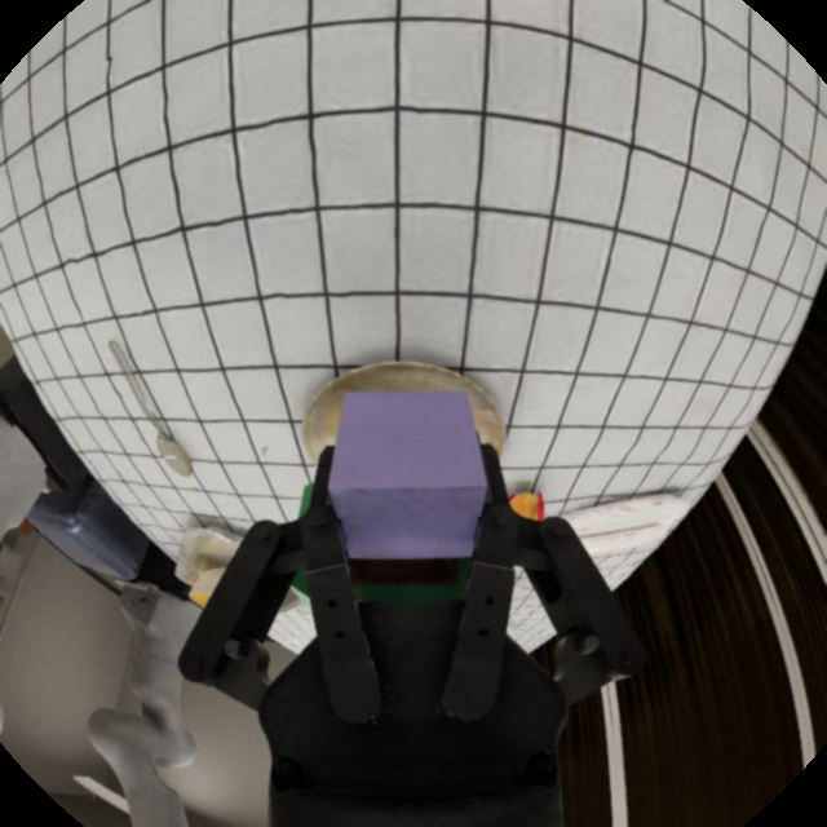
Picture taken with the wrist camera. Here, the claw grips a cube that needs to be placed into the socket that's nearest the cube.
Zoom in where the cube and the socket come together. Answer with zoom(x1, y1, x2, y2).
zoom(250, 390, 540, 680)
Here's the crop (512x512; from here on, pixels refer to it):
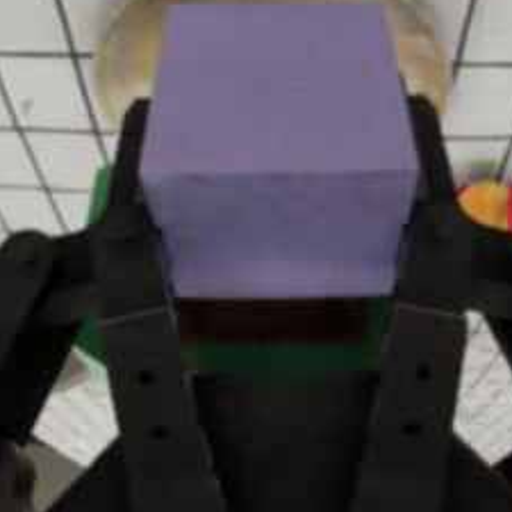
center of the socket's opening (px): (253, 252)
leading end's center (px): (282, 217)
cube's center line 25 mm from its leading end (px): (282, 154)
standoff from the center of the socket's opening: 14 mm
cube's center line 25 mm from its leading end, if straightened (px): (282, 157)
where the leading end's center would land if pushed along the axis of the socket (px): (282, 245)
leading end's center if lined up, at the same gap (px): (251, 224)

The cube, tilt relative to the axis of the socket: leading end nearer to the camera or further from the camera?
nearer

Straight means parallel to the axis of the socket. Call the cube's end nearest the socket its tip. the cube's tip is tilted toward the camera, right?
yes

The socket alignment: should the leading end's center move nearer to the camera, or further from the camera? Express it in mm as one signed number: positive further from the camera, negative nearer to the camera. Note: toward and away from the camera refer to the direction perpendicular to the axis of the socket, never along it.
-2

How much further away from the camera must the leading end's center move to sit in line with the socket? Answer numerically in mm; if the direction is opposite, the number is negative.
-2
